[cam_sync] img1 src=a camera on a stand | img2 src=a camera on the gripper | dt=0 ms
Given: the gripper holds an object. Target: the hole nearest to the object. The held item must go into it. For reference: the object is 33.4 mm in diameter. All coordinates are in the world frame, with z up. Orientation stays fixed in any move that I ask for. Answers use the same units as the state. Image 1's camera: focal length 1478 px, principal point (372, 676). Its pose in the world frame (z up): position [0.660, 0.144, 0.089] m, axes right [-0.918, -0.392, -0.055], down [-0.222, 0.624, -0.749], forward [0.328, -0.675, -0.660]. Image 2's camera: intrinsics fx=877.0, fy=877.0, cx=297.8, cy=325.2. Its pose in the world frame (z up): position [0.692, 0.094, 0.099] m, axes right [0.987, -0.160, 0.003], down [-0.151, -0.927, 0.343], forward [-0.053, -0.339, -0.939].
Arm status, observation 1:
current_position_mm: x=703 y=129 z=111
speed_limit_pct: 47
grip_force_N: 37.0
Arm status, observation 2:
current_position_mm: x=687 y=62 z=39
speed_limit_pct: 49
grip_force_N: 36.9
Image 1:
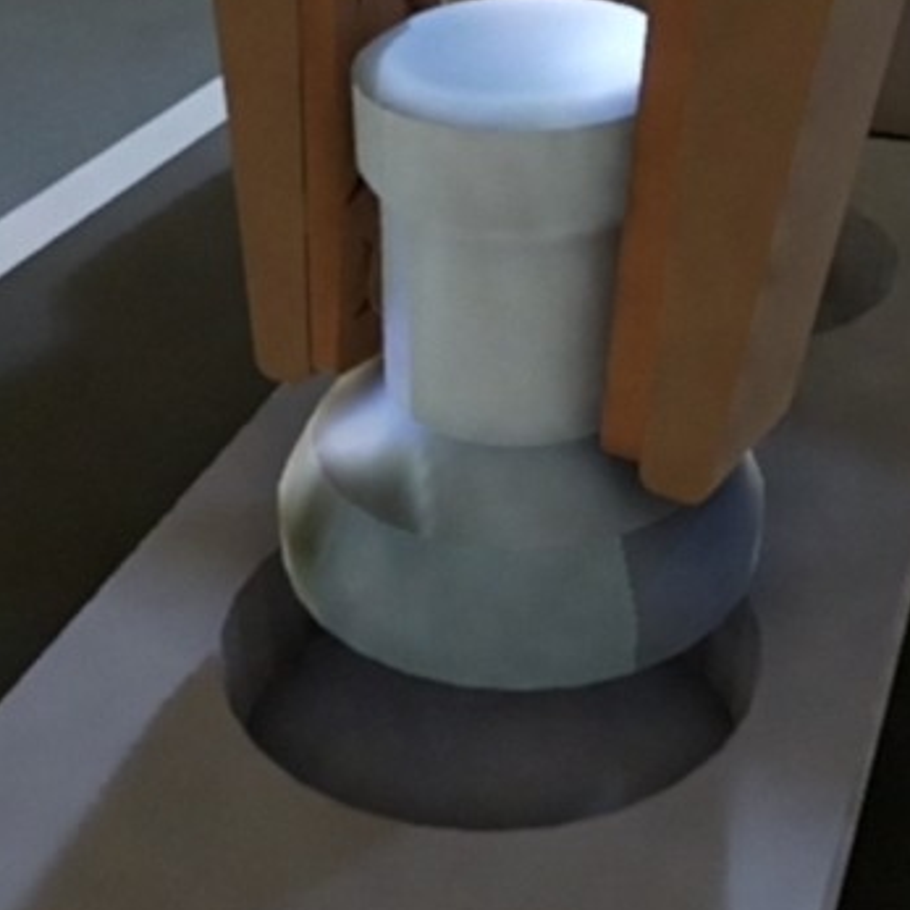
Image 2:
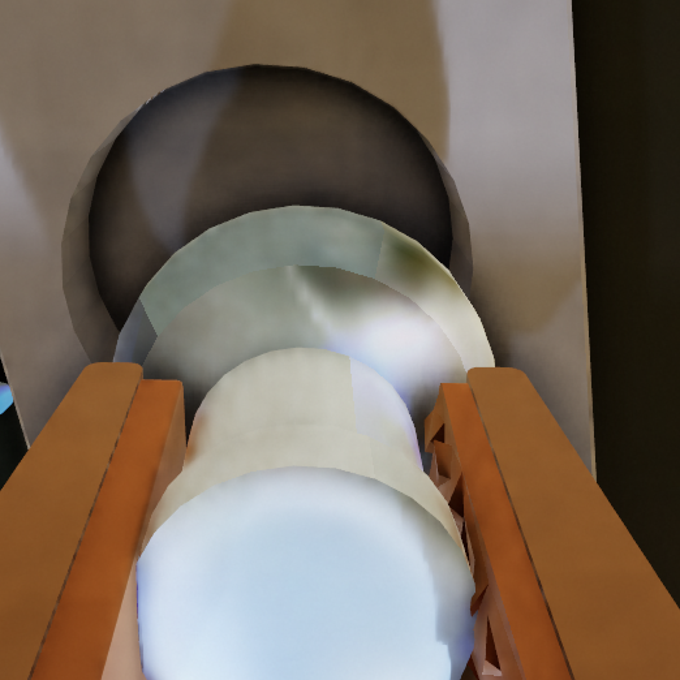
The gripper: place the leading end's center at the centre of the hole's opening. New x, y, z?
x=686 y=73 z=38

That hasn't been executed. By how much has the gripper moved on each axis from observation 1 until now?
x=-16 y=-67 z=-72
